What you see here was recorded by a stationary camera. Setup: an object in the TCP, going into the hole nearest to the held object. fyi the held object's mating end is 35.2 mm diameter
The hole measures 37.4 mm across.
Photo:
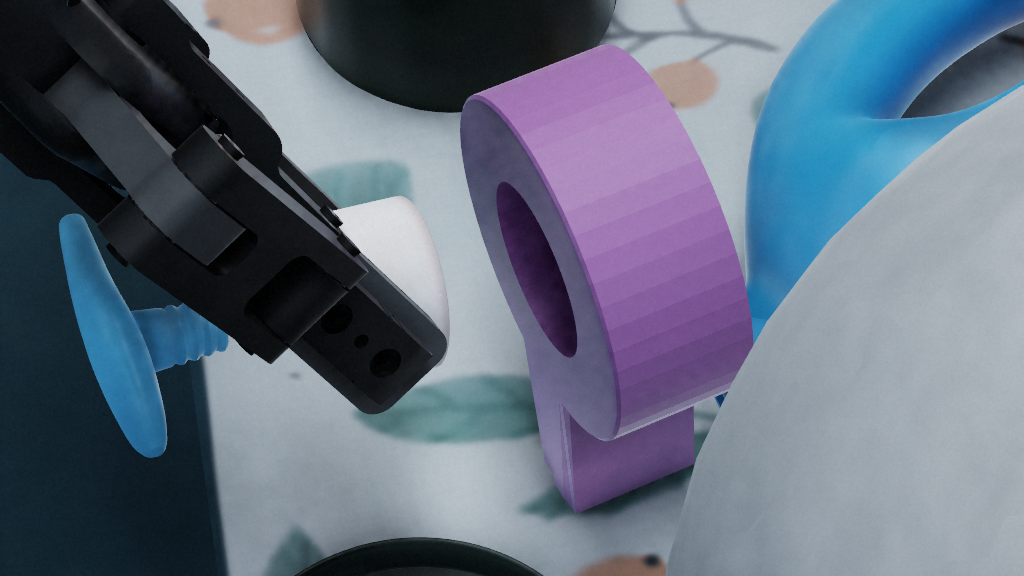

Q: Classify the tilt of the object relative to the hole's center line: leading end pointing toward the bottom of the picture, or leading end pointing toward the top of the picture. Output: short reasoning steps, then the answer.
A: Leading end at (418, 281)
50 mm back along its center line: (179, 335)
If it were straight, that would be at (186, 374)
The difference has a component of 38.2 px toward the top of the picture
At about 5.1 px/mm, that's 38.2 / 5.1 = 7.5 mm
Its rear end leans asin(7.5 / 50) = 9° that way, so its leading end points toward the bottom of the picture
So: down
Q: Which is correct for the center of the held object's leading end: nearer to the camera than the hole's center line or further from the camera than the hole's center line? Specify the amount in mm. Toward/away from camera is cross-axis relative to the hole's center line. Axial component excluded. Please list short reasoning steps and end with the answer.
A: Leading end at (418, 281), hole at (536, 269)
Gap along the axis ≈ 21.1 mm
Pushed straight in, it lands at (513, 243)
Its miss has a component of 11.1 px further from the camera
Scale that way ≈ 1.13 px/mm
Offset = 11.1 / 1.13 = 9.8 mm
So: further, 9.8 mm
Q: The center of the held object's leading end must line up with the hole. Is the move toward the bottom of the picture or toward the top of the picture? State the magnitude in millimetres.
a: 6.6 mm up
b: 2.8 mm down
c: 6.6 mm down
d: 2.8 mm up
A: c
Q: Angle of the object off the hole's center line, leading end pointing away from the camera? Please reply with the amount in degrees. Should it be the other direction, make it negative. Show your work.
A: If it were straight, the object would be seen about 79° from end-on
It's seen about 72° from end-on
Its rear end leans 79 - 72 = 7° nearer to the camera, so its leading end points further from the camera
So: 7
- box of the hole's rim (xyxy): [496, 181, 577, 357]
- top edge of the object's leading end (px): (397, 196)
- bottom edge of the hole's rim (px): (571, 357)
